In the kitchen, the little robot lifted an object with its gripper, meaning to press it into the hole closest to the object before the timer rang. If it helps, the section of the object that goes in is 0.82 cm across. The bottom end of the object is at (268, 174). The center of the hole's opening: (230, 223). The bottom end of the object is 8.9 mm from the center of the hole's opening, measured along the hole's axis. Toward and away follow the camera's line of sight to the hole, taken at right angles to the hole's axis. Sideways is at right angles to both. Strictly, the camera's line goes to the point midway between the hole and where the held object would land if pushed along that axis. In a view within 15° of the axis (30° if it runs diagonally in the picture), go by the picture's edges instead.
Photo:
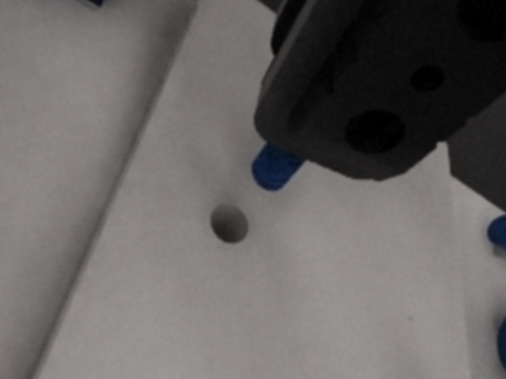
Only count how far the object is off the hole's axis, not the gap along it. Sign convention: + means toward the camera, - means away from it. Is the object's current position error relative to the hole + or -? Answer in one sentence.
The error is -.

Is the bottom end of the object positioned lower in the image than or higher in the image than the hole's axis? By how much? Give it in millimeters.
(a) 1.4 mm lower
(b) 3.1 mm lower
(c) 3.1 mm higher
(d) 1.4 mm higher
c

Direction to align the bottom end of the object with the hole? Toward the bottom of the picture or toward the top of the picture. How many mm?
down, 3.1 mm

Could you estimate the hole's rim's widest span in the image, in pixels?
42 px

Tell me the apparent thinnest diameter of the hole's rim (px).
34 px

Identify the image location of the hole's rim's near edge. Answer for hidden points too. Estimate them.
(216, 234)

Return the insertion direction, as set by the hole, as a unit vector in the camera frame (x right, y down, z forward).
[-0.57, 0.35, 0.74]

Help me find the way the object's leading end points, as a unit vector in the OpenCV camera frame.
[-0.42, 0.42, 0.80]

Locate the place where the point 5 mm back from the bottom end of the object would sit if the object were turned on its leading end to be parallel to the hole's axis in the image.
(281, 164)

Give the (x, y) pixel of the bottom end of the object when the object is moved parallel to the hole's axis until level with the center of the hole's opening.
(247, 191)
